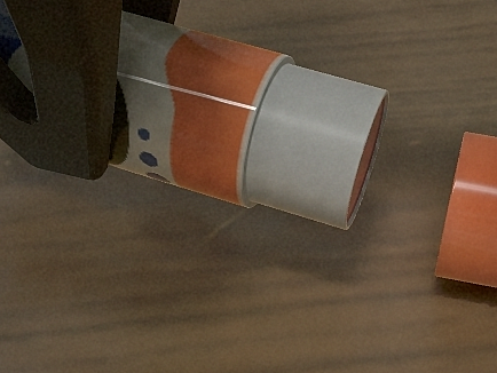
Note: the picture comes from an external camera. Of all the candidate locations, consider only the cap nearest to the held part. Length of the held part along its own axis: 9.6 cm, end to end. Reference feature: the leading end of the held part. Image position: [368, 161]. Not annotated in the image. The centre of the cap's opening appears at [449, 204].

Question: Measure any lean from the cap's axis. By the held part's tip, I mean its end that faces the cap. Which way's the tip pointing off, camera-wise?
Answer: Away from the camera.
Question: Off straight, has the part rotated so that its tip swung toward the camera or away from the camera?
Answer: Away from the camera
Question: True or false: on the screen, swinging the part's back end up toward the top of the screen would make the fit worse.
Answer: True
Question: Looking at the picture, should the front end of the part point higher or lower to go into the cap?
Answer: higher
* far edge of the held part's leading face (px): [374, 164]
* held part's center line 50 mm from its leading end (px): [103, 85]
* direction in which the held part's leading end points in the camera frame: [0.94, 0.30, -0.16]
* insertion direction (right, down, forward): [0.96, 0.20, -0.21]
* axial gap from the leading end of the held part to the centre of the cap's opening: 14.6 mm
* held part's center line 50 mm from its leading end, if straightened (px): [102, 115]
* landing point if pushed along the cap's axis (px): [454, 176]
